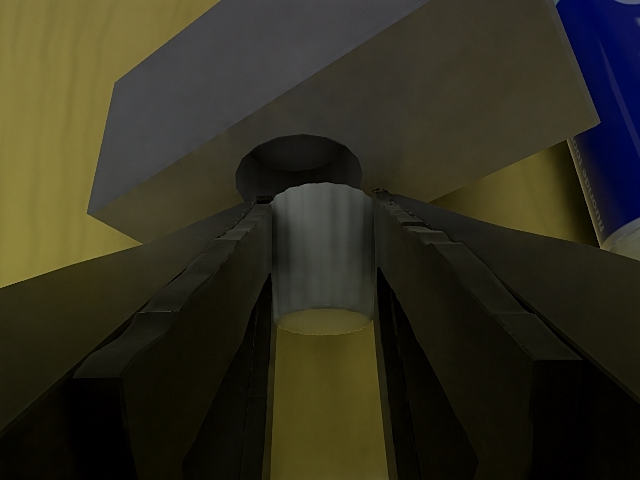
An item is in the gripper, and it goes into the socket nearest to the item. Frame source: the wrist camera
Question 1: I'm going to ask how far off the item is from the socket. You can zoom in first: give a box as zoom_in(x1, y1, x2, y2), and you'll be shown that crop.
zoom_in(90, 50, 420, 380)
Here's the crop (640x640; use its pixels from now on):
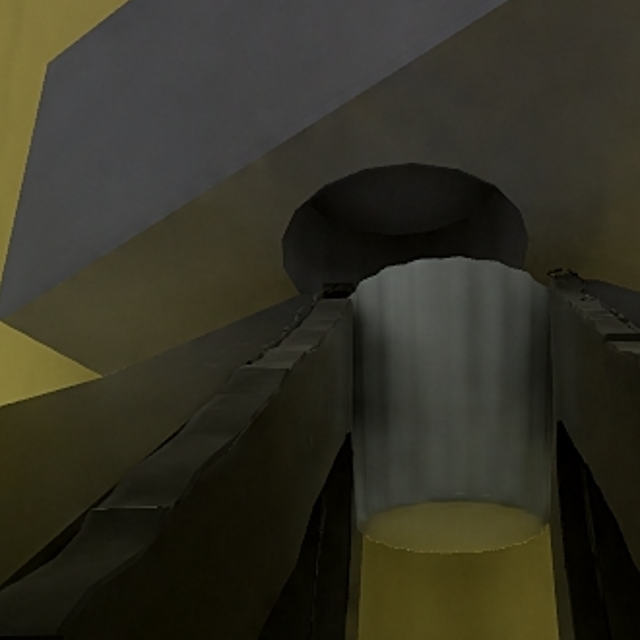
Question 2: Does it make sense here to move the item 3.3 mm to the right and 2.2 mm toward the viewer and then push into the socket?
No. That move goes the wrong way. Tilt the item's rear end 4° to the right and 10° toward the viewer, pivoting on its leading end. Move the item 3.3 mm to the left and 2.2 mm toward the viewer. Then push it straight in.
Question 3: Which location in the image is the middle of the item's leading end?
(449, 306)
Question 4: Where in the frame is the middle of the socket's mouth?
(405, 253)
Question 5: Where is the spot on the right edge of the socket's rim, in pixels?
(529, 243)
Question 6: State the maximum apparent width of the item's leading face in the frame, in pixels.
209 px
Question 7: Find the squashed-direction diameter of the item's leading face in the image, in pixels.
98 px
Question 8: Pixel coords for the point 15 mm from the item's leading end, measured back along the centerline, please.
(451, 476)
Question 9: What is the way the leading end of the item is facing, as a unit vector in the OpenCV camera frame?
[-0.01, -0.91, 0.42]
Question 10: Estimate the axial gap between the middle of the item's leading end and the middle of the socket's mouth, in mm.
4.3 mm
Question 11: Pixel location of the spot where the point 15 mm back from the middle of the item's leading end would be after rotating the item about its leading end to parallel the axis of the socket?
(464, 462)
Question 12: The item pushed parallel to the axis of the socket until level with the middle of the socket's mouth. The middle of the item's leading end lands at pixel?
(446, 267)
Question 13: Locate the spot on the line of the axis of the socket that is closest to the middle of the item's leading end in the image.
(408, 293)
